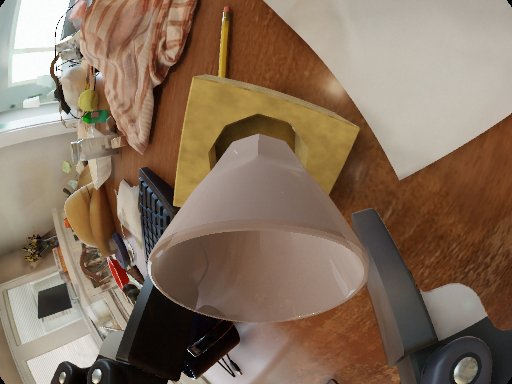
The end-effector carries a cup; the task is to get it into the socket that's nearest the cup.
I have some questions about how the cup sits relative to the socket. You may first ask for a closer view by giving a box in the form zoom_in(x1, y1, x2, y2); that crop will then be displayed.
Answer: zoom_in(100, 30, 410, 340)
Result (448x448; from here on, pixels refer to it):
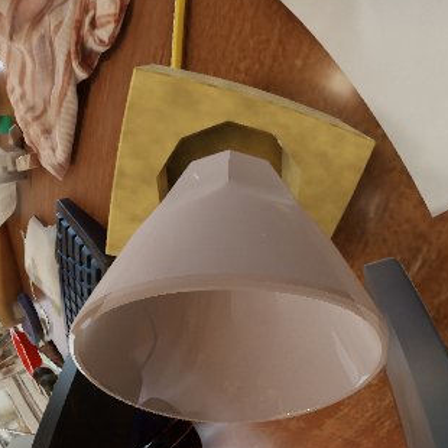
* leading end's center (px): [230, 201]
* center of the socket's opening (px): [229, 194]
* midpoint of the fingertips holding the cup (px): [233, 316]
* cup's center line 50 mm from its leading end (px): [229, 350]
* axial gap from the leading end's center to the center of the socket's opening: 6 mm
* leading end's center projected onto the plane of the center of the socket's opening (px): [229, 193]
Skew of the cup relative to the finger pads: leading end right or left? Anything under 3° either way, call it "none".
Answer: none
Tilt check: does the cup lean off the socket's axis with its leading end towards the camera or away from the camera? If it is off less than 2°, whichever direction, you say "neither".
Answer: towards
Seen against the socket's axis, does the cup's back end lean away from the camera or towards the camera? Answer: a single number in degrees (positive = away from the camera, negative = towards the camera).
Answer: 7.4
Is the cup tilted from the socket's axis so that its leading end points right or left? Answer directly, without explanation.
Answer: right
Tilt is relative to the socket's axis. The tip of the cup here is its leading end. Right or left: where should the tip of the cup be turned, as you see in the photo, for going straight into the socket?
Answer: left
